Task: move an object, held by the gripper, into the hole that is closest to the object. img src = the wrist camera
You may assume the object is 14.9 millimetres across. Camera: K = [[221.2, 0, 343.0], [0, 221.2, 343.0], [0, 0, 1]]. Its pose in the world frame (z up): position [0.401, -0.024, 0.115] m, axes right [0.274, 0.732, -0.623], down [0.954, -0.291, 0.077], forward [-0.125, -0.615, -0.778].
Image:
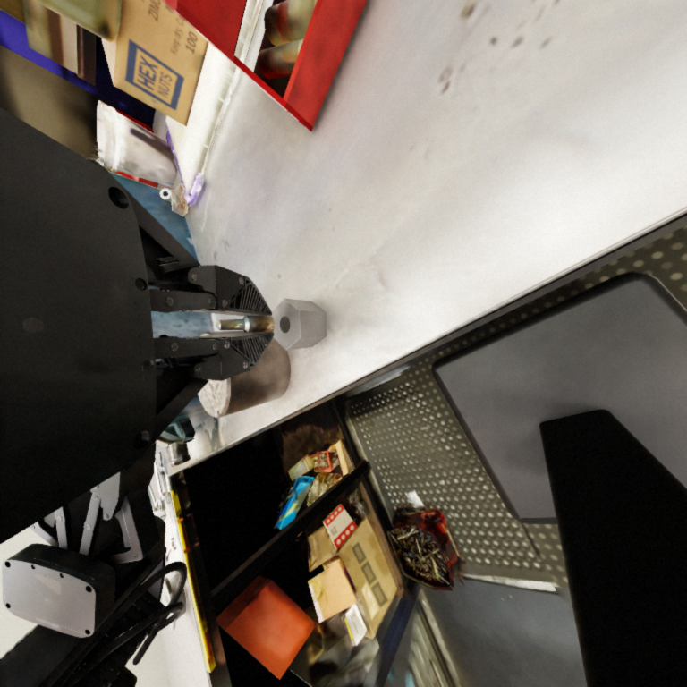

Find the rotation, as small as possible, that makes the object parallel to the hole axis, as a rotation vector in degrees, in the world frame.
[-8, 2, 0]
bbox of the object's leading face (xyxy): [267, 315, 274, 332]
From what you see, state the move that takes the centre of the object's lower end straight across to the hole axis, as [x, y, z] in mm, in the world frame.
[1.7, 3.0, 0.0]
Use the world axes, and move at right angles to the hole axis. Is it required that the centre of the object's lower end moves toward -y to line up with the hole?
no
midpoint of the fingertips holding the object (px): [257, 323]
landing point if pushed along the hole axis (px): [282, 323]
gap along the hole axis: 12.7 mm
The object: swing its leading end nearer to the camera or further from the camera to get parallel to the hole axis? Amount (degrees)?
further, 8 degrees
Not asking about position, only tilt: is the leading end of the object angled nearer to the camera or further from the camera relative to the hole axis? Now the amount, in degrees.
nearer, 8 degrees
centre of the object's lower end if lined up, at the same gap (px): [273, 324]
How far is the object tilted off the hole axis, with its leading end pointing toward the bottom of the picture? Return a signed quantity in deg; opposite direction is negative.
-1
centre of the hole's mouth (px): [284, 324]
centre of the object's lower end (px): [270, 324]
